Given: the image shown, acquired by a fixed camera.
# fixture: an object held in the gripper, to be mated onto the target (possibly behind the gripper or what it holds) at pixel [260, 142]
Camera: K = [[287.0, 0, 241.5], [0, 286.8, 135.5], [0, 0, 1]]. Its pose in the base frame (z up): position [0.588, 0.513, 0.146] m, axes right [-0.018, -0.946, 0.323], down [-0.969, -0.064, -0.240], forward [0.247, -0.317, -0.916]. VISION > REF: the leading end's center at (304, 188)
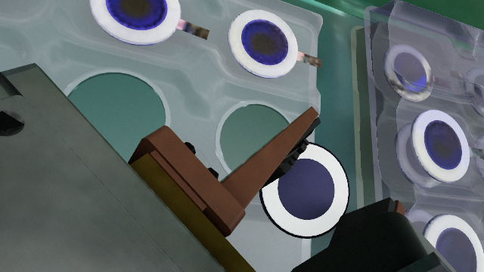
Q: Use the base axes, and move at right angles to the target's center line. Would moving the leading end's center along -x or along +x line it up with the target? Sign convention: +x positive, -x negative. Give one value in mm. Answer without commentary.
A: +23.9
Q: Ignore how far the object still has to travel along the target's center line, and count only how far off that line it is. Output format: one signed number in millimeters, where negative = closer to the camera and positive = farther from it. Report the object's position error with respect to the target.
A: 6.5
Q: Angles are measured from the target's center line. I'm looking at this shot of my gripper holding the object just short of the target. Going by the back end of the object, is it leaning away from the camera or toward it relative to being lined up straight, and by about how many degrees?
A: Toward the camera, 9°
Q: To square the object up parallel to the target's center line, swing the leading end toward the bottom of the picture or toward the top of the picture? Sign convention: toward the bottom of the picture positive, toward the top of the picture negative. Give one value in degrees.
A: +1
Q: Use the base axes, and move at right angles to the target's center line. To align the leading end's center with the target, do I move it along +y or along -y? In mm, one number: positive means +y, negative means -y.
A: +14.7
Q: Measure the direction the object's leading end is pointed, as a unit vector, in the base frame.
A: [0.07, -0.14, -0.99]
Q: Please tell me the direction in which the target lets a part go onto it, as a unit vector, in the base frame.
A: [0.00, 0.00, -1.00]
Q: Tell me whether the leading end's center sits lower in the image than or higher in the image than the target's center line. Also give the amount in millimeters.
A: lower, 27.3 mm
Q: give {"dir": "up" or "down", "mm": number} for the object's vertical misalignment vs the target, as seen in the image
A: {"dir": "down", "mm": 27.3}
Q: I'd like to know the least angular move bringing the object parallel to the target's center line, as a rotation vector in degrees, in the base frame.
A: [8, 4, 0]
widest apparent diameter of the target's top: 92 px
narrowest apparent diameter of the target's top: 83 px
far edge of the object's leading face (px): (344, 174)
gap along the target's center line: 14.8 mm
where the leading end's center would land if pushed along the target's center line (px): (289, 190)
